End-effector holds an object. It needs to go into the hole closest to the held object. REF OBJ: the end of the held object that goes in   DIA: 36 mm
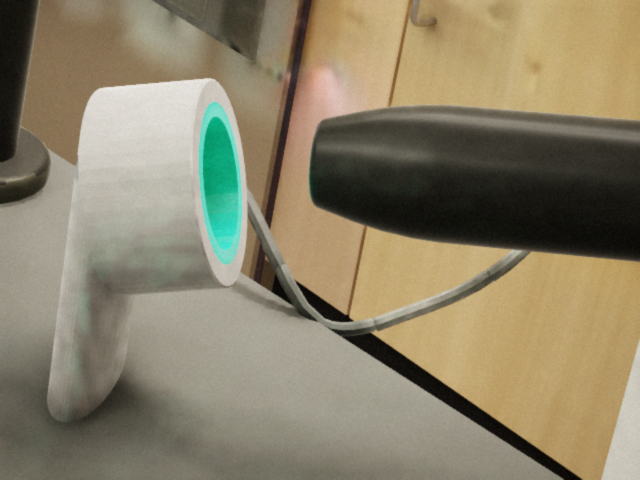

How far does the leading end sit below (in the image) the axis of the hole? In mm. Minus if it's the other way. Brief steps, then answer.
Leading end at (315, 162), hole at (221, 183)
Gap along the axis ≈ 26.9 mm
Pushed straight in, it lands at (224, 169)
Its miss has a component of 13.1 px up in the image
Scale that way ≈ 3.52 px/mm
Offset = 13.1 / 3.52 = 3.7 mm
Answer: -3.7
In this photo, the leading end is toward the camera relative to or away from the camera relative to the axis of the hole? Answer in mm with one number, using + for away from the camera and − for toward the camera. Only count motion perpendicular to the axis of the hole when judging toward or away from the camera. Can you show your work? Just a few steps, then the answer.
Leading end at (315, 162), hole at (221, 183)
Gap along the axis ≈ 26.9 mm
Pushed straight in, it lands at (224, 169)
Its miss has a component of 4.0 px away from the camera
Scale that way ≈ 0.89 px/mm
Offset = 4.0 / 0.89 = 4.5 mm
Answer: 4.5
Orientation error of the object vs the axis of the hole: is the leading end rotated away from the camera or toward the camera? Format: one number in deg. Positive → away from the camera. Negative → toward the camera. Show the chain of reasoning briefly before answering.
If it were straight, the object would be seen about 78° from end-on
It's seen about 80° from end-on
Its tail end leans 80 - 78 = 2° away from the camera, so its leading end points toward the camera
Answer: -2
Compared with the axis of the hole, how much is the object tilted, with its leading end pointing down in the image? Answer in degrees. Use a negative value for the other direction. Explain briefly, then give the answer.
Leading end at (315, 162)
50 mm back along its center line: (491, 177)
If it were straight, that would be at (490, 148)
The difference has a component of 29.4 px down in the image
At about 3.59 px/mm, that's 29.4 / 3.59 = 8.2 mm
Its tail end leans asin(8.2 / 50) = 9° that way, so its leading end points up in the image
Answer: -9
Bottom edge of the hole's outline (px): (226, 250)
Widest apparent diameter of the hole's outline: 134 px
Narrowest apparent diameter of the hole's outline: 34 px
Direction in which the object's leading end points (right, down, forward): [-0.98, -0.09, 0.16]
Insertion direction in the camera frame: [-0.97, 0.07, 0.22]
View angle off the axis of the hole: 75°
